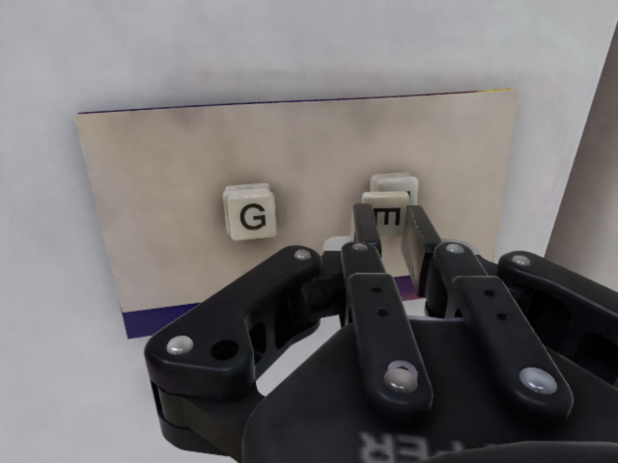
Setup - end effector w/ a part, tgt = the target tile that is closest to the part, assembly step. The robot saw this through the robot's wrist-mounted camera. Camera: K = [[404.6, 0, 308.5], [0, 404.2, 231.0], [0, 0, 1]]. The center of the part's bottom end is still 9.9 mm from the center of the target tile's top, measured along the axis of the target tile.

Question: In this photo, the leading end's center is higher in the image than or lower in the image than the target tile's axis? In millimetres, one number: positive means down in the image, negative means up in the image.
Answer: 1.8

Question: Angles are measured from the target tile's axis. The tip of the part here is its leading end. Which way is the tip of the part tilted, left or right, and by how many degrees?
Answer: Right, 13 degrees

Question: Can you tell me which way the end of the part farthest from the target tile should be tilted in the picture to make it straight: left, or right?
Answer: Right
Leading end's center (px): (383, 212)
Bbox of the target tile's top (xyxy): [377, 177, 419, 222]
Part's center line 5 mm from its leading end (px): (385, 217)
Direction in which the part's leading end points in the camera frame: [0.04, -0.44, 0.90]
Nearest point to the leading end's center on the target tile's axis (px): (407, 206)
